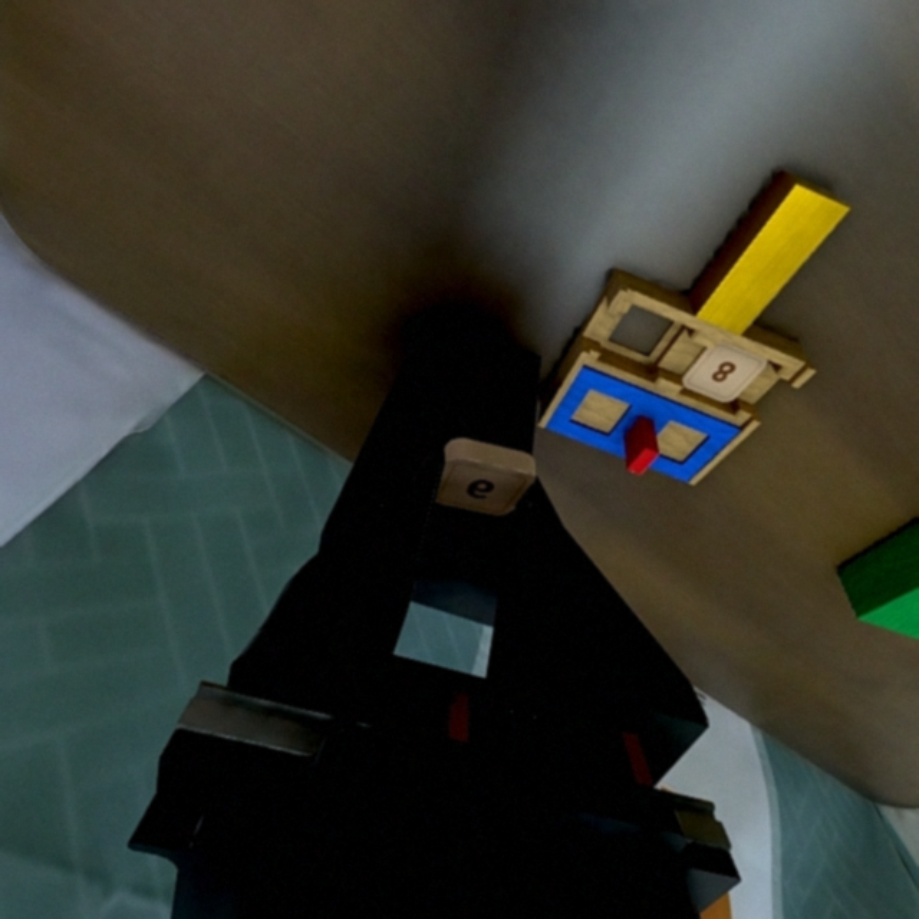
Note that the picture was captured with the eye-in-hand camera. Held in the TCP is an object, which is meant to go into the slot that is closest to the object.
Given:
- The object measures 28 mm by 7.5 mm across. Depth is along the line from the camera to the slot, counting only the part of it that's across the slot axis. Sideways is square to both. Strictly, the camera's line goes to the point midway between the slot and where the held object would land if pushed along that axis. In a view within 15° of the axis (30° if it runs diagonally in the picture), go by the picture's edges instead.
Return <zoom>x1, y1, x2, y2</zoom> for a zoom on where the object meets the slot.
<zoom>370, 420, 540, 590</zoom>
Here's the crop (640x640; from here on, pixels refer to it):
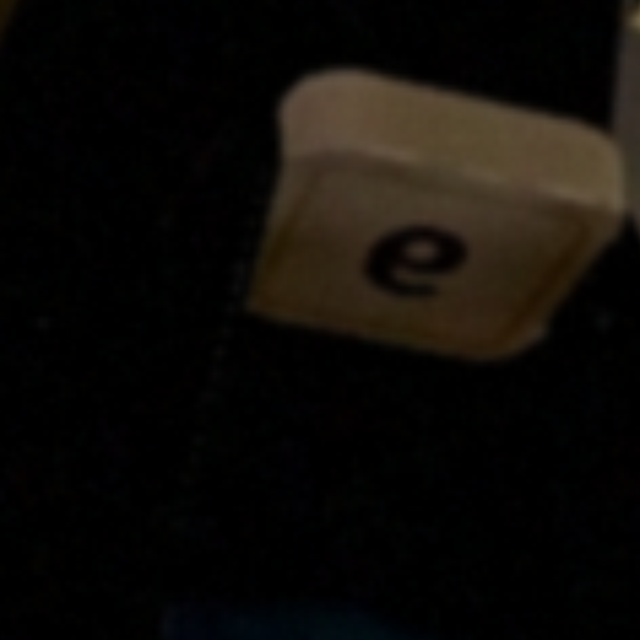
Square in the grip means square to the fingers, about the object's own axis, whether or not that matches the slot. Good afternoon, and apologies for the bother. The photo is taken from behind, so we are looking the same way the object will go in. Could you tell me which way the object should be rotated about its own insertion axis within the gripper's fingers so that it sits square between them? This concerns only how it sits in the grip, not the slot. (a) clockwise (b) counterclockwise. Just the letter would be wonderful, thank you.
a
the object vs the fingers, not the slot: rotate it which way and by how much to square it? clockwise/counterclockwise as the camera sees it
clockwise, 5.9°
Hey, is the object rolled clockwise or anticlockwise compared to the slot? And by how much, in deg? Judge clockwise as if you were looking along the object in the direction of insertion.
8.4° anticlockwise
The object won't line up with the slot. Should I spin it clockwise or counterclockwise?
Spin it 8.4° clockwise.
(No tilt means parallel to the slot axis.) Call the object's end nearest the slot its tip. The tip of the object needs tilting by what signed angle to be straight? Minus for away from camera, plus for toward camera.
+7.7°
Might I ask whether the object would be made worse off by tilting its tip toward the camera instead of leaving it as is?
No
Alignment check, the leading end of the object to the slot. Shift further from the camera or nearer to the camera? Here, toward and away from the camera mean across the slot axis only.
nearer
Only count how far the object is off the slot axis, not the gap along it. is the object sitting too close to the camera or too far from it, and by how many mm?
too far from the camera, 2.0 mm
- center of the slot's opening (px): x=372, y=340
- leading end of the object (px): x=367, y=304
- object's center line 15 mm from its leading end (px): x=420, y=219
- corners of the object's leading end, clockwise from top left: x=239, y=241, x=498, y=296, x=496, y=368, x=230, y=313
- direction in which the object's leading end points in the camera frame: [-0.28, 0.54, 0.79]
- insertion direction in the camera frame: [-0.29, 0.65, 0.70]
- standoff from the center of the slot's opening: 1.7 mm
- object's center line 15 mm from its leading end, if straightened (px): x=423, y=200
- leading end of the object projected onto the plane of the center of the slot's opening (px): x=361, y=316
